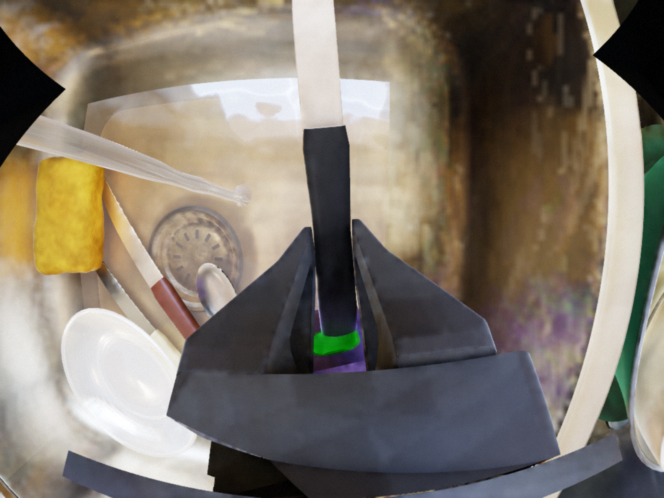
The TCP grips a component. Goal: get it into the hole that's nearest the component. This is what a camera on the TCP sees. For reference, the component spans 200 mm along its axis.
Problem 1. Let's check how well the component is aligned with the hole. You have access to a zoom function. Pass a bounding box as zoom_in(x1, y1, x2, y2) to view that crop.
zoom_in(250, 250, 410, 410)
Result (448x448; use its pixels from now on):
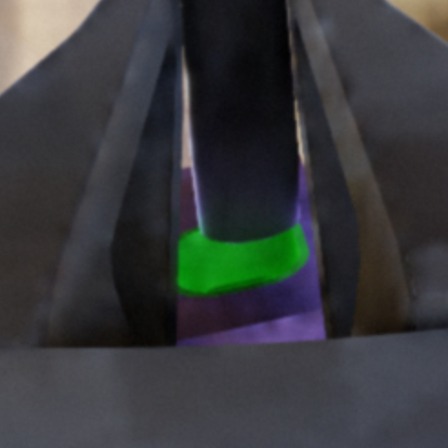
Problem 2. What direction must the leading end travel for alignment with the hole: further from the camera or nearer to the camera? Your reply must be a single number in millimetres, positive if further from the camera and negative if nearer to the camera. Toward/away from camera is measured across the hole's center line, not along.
-3
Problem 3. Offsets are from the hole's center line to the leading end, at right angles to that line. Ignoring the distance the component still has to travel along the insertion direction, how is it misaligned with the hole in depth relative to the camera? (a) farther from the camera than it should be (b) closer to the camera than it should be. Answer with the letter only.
a
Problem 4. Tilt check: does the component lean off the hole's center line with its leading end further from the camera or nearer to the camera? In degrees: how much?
2.2° further
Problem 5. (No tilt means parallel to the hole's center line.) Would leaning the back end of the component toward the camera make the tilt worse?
Yes
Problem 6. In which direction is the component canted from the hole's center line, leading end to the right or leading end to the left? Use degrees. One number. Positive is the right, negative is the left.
-4.7
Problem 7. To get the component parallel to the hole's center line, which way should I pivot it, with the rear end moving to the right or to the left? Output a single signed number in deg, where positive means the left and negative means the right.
4.7
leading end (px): [249, 230]
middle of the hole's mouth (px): [234, 253]
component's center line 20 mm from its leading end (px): [243, 142]
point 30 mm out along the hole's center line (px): [205, 116]
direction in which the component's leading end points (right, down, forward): [0.06, 0.86, 0.51]
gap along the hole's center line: 2 mm
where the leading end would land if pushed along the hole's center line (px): [251, 237]
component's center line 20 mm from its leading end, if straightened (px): [232, 141]
